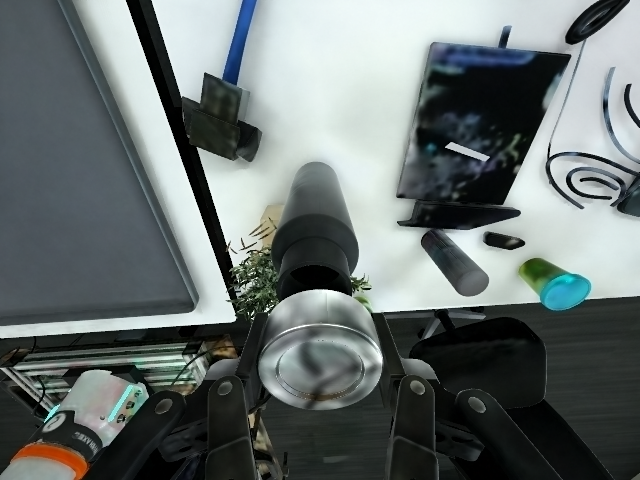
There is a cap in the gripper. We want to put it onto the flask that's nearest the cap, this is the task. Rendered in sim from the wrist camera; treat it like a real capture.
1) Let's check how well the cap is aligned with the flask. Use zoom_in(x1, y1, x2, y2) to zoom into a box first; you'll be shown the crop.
zoom_in(240, 210, 450, 420)
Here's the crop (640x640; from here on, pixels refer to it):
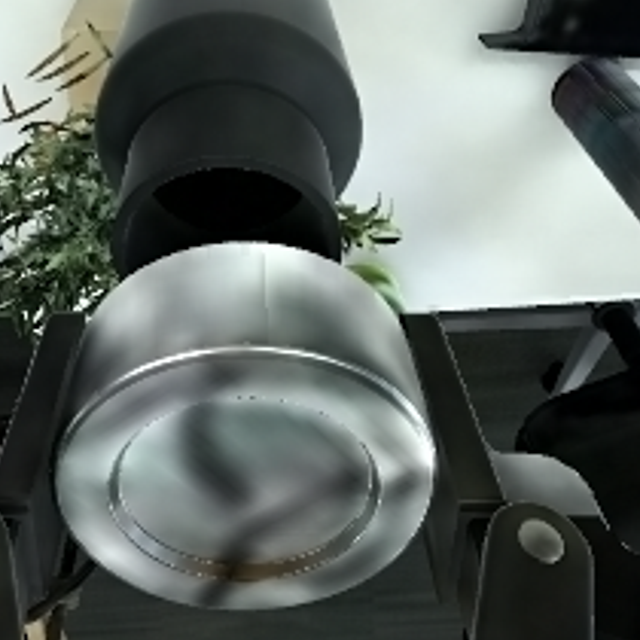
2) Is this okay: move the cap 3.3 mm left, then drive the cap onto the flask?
No. Tilt the cap's back end 3.3° away from the camera, pivoting on its leading end. Then make that move, and push it straight on.
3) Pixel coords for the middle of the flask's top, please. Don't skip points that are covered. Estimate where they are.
[226, 253]
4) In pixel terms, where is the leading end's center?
[243, 375]
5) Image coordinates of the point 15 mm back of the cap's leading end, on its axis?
[244, 450]
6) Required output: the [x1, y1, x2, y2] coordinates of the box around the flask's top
[109, 156, 344, 337]
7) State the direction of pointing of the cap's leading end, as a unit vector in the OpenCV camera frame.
[-0.01, -0.42, 0.91]
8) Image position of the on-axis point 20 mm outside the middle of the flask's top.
[225, 325]
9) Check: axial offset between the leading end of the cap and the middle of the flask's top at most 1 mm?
No
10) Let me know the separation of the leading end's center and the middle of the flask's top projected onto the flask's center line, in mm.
31.2
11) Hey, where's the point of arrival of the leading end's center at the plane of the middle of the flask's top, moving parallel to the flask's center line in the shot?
[242, 254]
